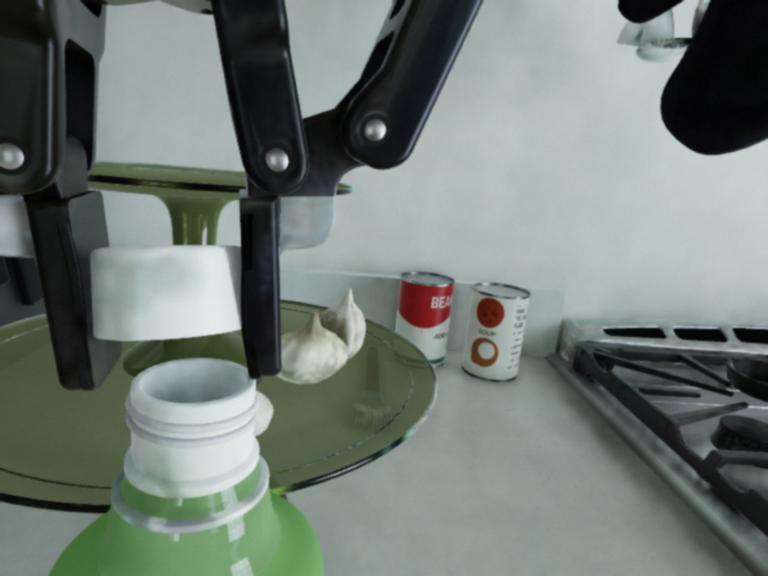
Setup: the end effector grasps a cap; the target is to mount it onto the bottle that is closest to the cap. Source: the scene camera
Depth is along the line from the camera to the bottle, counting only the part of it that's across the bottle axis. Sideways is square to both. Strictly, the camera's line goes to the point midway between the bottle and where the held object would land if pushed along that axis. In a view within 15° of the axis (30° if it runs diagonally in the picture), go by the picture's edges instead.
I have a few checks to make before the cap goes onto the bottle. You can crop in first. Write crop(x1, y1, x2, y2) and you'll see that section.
crop(0, 180, 350, 530)
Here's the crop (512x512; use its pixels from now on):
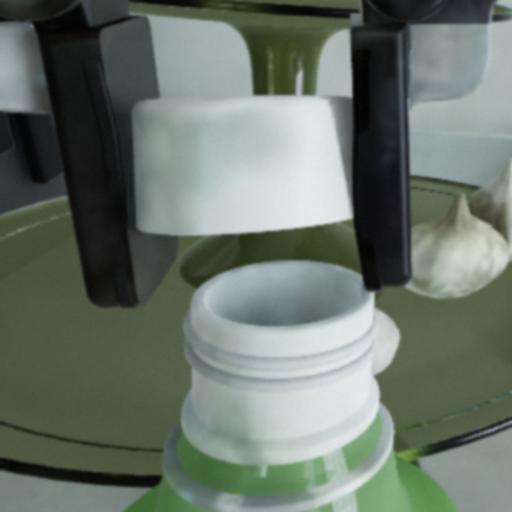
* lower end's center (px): (257, 218)
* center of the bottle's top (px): (286, 291)
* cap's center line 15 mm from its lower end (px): (251, 113)
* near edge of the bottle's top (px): (287, 330)
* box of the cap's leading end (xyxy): [136, 205, 365, 235]
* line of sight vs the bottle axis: 65.9 degrees
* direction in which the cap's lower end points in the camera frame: [0.03, 1.00, 0.06]
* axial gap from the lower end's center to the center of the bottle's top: 12.2 mm
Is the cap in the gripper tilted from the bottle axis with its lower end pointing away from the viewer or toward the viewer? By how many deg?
toward, 12.3 degrees
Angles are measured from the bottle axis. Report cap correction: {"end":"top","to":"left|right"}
{"end":"top","to":"right"}
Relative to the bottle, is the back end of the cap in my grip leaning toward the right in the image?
No
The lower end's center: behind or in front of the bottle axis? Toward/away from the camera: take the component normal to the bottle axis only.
in front
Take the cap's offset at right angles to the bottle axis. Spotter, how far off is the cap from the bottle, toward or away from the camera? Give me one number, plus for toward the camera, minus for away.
+1.6 mm
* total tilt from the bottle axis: 12.6 degrees
